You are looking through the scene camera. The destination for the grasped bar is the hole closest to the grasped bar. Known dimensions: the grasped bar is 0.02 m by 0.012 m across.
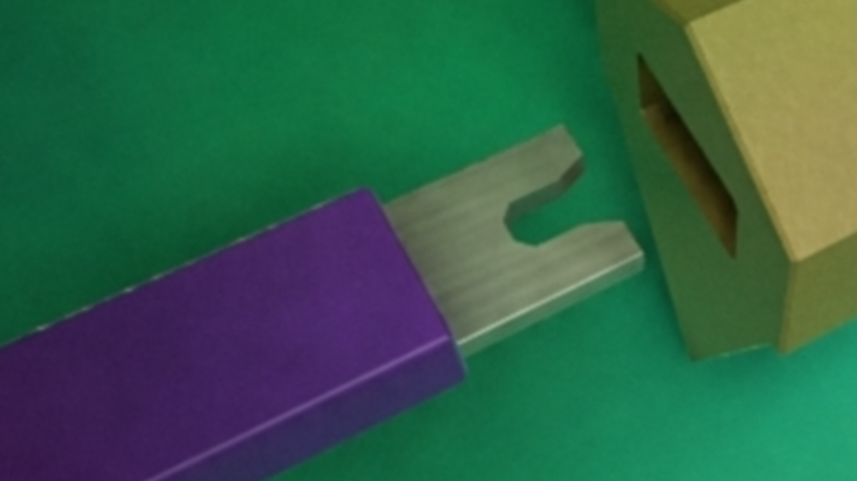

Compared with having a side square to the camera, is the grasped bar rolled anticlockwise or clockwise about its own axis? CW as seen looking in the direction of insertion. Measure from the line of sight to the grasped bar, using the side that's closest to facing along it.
anticlockwise
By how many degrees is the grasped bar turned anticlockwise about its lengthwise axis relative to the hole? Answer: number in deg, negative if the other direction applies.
-1
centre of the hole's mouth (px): (686, 157)
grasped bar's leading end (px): (604, 195)
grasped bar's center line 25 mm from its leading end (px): (384, 298)
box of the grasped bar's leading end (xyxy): [563, 122, 645, 269]
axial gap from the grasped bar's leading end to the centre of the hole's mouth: 10.1 mm
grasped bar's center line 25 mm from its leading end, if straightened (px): (383, 298)
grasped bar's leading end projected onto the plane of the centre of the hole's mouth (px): (687, 157)
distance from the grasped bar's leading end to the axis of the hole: 0.3 mm
